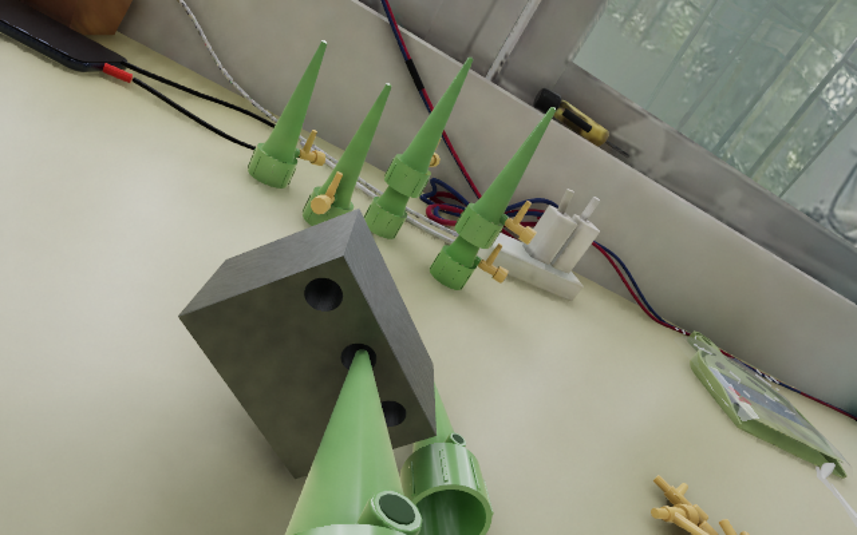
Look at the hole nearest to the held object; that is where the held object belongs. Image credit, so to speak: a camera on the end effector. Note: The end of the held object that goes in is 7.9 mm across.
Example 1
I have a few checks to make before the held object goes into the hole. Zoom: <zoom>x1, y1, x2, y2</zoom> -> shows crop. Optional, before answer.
<zoom>300, 290, 460, 450</zoom>
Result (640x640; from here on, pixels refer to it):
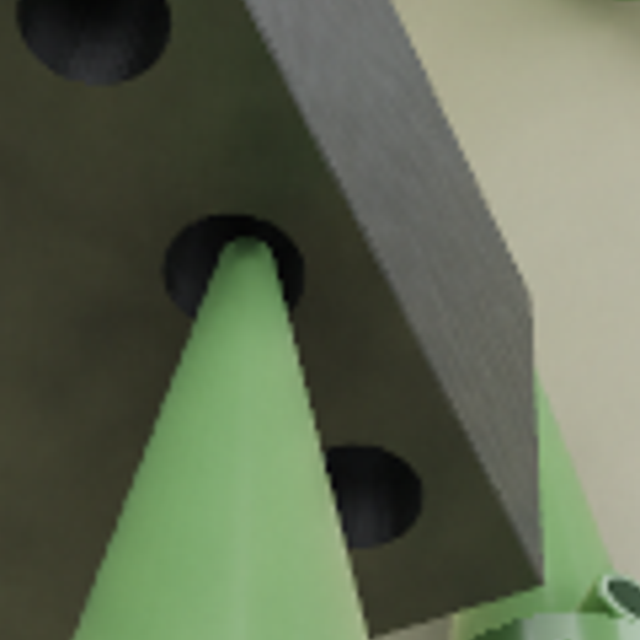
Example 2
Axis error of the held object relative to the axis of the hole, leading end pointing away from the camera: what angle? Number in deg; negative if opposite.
13.8
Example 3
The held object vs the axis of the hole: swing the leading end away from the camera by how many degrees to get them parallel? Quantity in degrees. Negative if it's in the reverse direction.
-13.8
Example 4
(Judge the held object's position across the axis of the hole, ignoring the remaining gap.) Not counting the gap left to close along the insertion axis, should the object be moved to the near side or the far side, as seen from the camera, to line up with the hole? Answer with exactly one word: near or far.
far
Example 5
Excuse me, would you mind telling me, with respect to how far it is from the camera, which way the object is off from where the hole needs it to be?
Too near the camera
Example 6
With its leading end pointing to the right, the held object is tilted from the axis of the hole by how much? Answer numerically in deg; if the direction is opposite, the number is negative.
-2.2
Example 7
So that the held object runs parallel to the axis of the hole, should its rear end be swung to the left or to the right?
left
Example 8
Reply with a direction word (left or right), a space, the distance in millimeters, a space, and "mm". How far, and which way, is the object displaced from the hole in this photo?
right 0.7 mm
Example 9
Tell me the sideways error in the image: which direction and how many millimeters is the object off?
Right, 0.7 mm
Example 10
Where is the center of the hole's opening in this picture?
[234, 273]
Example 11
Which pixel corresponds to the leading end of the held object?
[246, 257]
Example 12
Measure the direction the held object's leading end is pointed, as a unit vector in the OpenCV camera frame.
[-0.10, -0.22, 0.97]
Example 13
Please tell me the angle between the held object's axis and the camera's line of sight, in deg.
22.5°
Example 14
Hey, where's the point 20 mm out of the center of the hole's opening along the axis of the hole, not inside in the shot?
[199, 463]
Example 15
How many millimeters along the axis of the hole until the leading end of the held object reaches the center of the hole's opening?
2.3 mm
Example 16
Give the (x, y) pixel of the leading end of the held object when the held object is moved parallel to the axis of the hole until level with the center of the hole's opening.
[250, 238]
